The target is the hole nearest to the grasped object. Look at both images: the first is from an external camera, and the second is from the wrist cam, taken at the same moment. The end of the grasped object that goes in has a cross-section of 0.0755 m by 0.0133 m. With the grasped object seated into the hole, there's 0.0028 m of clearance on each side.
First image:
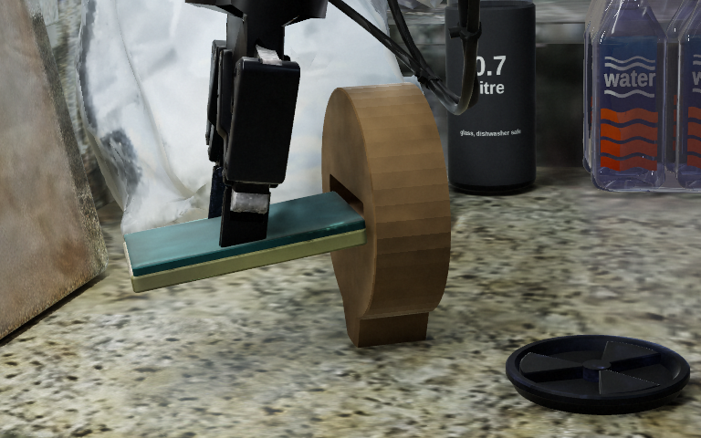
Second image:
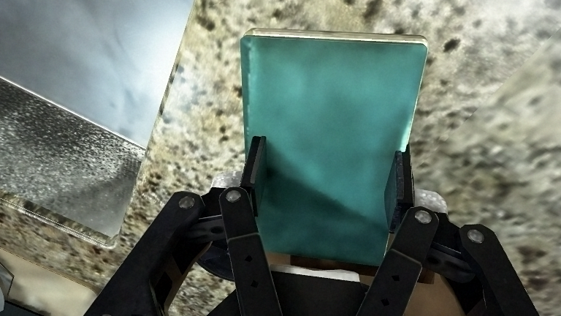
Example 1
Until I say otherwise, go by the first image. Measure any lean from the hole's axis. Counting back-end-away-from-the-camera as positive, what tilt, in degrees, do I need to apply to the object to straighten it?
-2 degrees
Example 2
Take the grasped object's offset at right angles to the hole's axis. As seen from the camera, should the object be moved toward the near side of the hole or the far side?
far
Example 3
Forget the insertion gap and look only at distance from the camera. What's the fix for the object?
Move it away from the camera.
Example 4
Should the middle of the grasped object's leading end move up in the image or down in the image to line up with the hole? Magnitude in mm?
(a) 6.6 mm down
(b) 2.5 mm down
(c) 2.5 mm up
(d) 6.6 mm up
d
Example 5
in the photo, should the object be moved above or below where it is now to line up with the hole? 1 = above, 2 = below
1
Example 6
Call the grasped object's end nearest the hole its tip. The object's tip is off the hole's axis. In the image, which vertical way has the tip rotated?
Up
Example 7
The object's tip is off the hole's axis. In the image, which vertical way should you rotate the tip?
Down
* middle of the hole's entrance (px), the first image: [346, 203]
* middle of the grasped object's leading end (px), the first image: [351, 215]
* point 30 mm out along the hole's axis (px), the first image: [292, 208]
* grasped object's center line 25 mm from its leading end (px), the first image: [305, 225]
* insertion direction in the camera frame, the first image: [0.97, -0.09, 0.22]
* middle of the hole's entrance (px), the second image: [358, 260]
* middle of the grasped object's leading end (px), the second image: [315, 250]
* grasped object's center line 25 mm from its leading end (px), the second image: [318, 216]
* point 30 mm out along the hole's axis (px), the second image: [365, 223]
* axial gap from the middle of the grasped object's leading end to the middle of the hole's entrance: 3.0 mm
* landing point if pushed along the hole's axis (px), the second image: [315, 253]
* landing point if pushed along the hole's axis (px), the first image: [356, 215]
